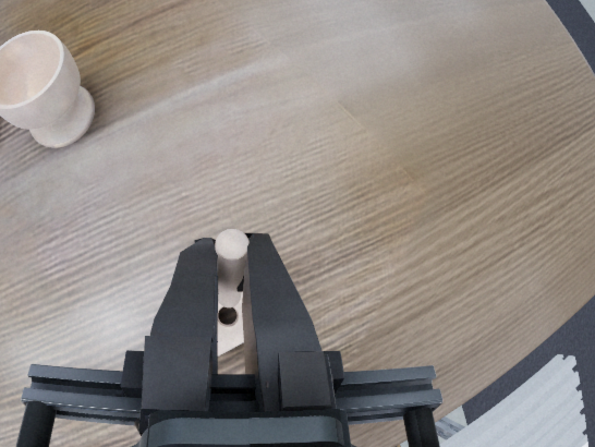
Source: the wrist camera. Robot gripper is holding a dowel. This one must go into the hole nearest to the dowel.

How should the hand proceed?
Tilt the dowel's rear end 16° toward the bottom of the picture, pivoting on its leading end. Shift the dowel 8.6 mm toward the bottom of the picture. Then push it straight in.
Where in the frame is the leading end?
(228, 296)
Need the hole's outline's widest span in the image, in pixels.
21 px
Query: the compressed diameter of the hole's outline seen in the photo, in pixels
21 px
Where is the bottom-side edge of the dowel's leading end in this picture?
(228, 308)
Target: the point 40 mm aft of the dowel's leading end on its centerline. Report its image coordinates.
(230, 255)
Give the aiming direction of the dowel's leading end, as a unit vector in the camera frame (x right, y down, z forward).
[0.05, 0.37, 0.93]
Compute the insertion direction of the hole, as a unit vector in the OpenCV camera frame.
[0.05, 0.11, 0.99]
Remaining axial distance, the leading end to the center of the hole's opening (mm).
Hard to tell when looking along the axis: roughly 24 to 44 mm. A side view would settle it.
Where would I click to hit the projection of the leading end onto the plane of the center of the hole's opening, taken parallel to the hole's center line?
(228, 297)
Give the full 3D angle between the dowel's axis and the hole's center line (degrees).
16°
